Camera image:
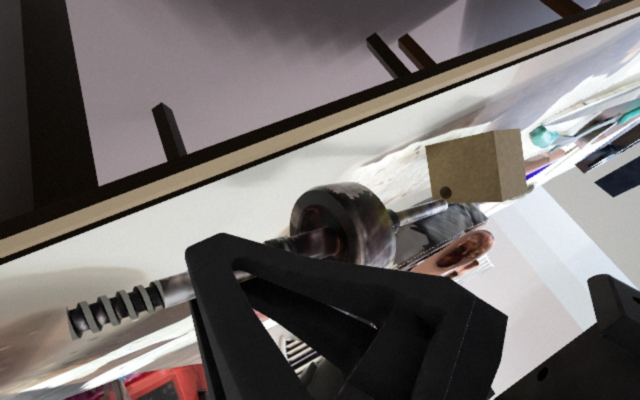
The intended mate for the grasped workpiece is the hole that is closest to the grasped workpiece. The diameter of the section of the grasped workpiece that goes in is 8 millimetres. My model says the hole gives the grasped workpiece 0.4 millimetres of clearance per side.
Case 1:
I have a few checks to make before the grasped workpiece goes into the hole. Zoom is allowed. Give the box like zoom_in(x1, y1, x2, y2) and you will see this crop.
zoom_in(400, 140, 500, 240)
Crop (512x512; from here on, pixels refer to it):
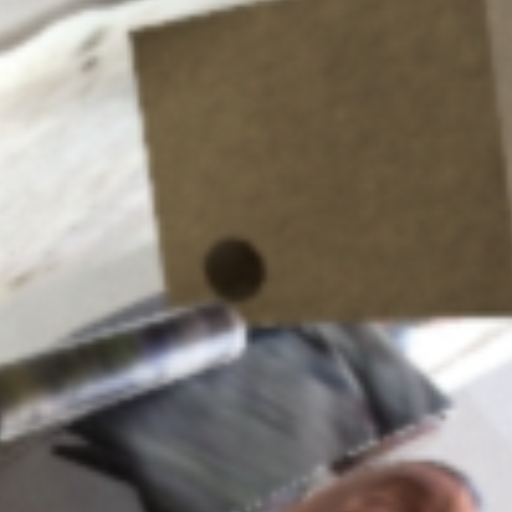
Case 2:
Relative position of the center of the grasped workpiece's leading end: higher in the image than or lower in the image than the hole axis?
lower
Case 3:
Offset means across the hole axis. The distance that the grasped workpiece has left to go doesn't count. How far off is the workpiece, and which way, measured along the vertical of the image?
6.9 mm toward the bottom
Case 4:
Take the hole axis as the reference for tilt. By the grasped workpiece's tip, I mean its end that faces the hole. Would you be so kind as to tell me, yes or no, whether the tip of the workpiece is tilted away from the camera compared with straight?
Yes
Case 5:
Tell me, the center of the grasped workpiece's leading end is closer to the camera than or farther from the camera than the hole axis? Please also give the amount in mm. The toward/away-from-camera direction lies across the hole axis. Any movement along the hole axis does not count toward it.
closer, 4.7 mm
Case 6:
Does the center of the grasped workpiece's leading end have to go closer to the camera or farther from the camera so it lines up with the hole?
farther
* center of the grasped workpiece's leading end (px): x=218, y=330
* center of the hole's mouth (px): x=234, y=270
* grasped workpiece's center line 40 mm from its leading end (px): x=37, y=388
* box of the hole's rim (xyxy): [204, 237, 265, 302]
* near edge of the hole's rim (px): x=263, y=260
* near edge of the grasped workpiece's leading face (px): x=247, y=322
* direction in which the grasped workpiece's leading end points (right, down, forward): [0.76, -0.15, 0.63]
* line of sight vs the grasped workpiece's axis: 29 deg
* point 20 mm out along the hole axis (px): x=144, y=294
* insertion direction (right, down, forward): [0.81, -0.17, 0.56]
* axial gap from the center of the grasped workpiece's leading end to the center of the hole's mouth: 14.8 mm
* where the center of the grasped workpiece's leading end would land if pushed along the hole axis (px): x=283, y=310
